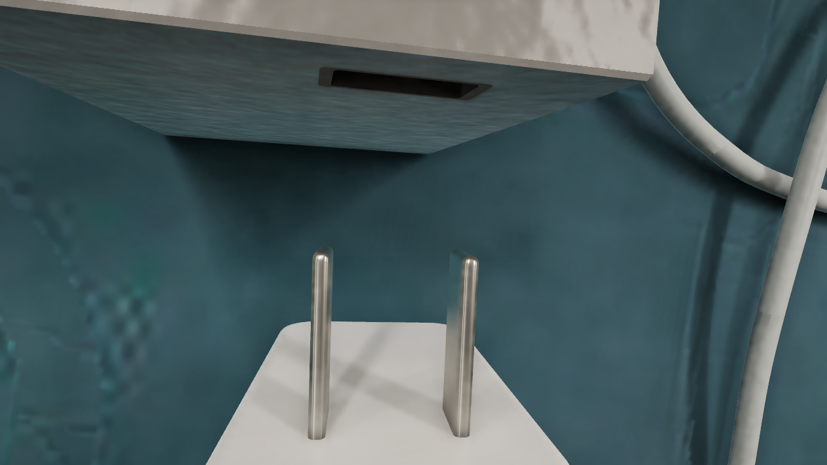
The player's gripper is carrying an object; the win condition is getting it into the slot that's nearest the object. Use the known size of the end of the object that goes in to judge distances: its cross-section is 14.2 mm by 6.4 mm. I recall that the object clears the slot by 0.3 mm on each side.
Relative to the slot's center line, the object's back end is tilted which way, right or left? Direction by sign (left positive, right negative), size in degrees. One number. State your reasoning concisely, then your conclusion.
Leading end at (394, 250)
10 mm back along its center line: (390, 358)
If it were straight, that would be at (389, 358)
The difference has a component of 1.0 px right
At about 10.88 px/mm, that's 1.0 / 10.88 = 0.1 mm
Its back end leans asin(0.1 / 10) = 1° that way, so its leading end points left
=> -1

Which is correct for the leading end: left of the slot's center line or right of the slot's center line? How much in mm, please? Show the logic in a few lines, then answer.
Leading end at (394, 250), slot at (402, 85)
Gap along the axis ≈ 16.7 mm
Pushed straight in, it lands at (404, 61)
Its miss has a component of 0.2 px right
Scale that way ≈ 10.3 px/mm
Offset = 0.2 / 10.3 = 0.0 mm
=> 0.0 mm

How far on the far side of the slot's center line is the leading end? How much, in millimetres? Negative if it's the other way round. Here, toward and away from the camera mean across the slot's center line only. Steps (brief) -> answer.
Leading end at (394, 250), slot at (402, 85)
Gap along the axis ≈ 16.7 mm
Pushed straight in, it lands at (404, 61)
Its miss has a component of 23.9 px toward the camera
Scale that way ≈ 2.65 px/mm
Offset = 23.9 / 2.65 = 9.0 mm
=> -9.0

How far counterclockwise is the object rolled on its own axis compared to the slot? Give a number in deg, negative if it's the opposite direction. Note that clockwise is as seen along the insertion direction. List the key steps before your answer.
Across its leading end, its midline runs from (315, 248) to (471, 252)
Matched to the slot, that would run from (314, 248) to (469, 252)
So it's rolled about 6° counterclockwise
=> +6
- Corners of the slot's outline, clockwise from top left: (333, 69), (480, 85), (459, 98), (330, 85)
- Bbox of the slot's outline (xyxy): [330, 69, 480, 98]
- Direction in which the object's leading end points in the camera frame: [0.04, -1.00, -0.07]
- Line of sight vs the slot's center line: 77 degrees
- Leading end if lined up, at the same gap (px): (395, 241)
